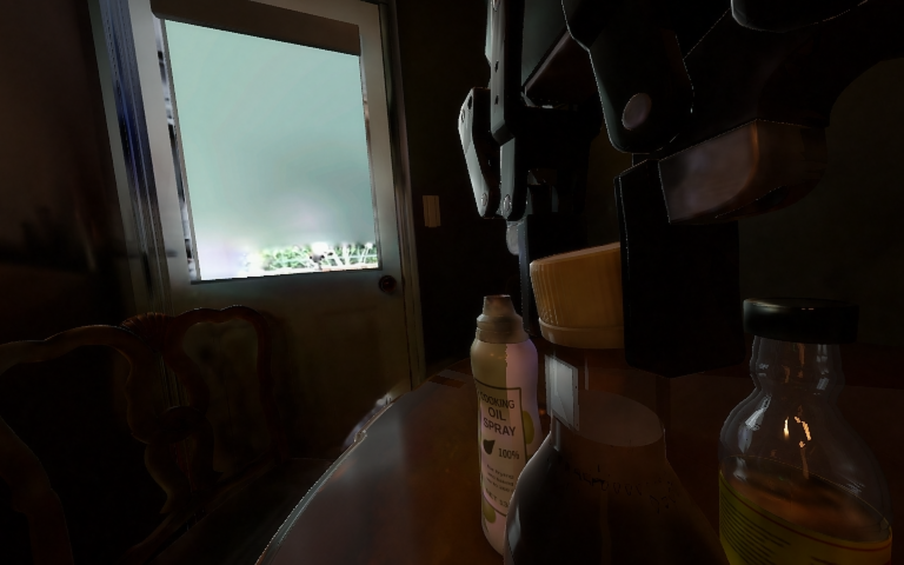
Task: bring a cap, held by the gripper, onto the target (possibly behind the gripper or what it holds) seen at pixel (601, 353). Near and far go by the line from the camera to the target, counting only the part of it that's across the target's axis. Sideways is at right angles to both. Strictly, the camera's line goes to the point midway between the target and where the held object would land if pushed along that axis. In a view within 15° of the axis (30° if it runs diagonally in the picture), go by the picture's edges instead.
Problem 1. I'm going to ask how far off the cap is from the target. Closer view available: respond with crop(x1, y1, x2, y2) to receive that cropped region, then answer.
crop(520, 180, 810, 470)
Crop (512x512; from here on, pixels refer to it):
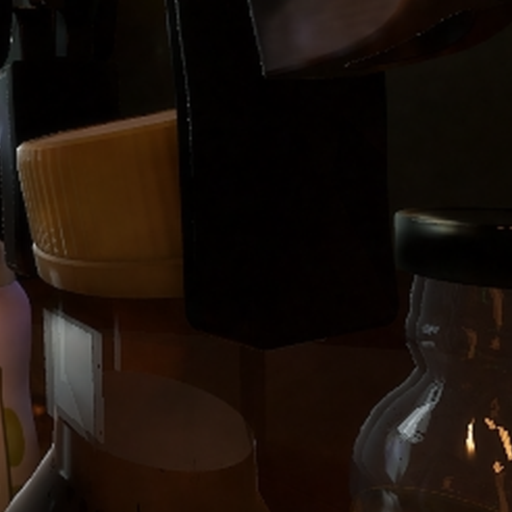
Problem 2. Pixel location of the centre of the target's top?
(143, 306)
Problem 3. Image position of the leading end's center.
(155, 255)
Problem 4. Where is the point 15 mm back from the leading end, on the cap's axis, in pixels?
(136, 156)
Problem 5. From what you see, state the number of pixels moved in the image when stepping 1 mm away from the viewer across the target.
2.2
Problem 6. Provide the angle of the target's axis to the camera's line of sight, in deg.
71.4
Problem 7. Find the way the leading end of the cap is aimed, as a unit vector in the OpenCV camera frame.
[0.22, 0.97, 0.07]
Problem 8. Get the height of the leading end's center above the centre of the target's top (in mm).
7
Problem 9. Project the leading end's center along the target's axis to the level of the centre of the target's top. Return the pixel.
(157, 302)
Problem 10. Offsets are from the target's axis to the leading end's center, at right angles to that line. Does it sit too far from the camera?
Yes.
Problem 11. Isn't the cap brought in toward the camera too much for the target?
No
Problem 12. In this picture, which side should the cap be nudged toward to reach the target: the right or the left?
It should be nudged toward the left.
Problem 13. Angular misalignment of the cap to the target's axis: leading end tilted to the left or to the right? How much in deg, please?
7.8° right
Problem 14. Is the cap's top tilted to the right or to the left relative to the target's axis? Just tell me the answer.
left
